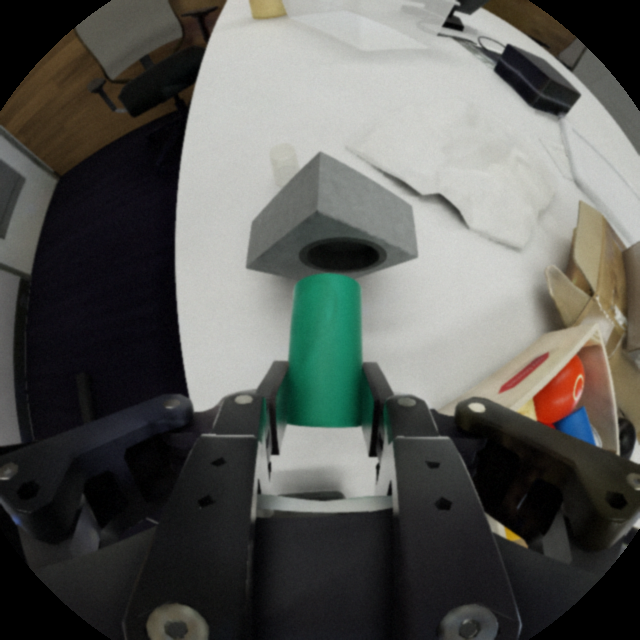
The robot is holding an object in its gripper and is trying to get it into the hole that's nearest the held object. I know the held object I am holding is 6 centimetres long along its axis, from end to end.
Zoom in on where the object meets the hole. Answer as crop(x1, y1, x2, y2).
crop(170, 170, 440, 440)
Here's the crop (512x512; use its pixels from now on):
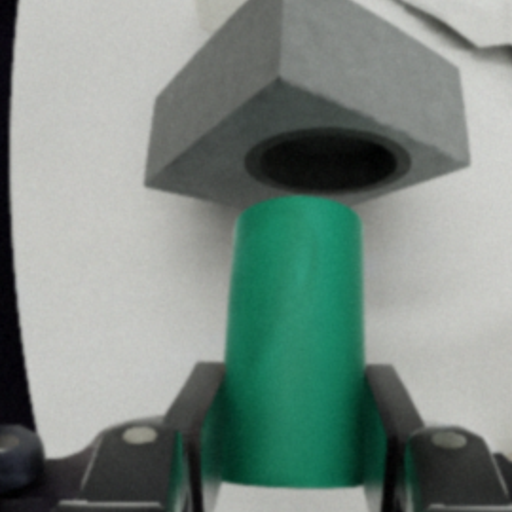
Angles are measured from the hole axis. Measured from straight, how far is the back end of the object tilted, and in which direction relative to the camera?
10.4°, toward the camera
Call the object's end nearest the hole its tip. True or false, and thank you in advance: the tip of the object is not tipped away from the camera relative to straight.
False
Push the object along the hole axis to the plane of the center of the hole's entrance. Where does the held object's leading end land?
[300, 156]
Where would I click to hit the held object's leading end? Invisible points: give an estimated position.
[299, 226]
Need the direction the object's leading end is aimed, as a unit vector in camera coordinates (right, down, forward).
[0.03, -0.94, 0.35]
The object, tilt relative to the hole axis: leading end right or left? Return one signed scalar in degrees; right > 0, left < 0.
-0.4
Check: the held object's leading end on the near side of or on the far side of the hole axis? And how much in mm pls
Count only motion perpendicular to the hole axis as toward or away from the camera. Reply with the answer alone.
5.9 mm to the near side
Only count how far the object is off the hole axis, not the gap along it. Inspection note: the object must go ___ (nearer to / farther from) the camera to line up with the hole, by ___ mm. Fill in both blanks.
Farther from, 5.9 mm
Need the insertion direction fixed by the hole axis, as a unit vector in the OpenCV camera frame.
[0.03, -0.98, 0.17]
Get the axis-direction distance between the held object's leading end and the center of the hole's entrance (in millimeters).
18.5
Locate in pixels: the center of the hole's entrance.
[327, 166]
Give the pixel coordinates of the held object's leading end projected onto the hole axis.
[326, 233]
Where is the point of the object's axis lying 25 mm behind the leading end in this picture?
[296, 326]
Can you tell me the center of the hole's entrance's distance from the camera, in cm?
13.3 cm
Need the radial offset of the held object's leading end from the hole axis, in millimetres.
9.1
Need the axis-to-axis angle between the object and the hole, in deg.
10.4
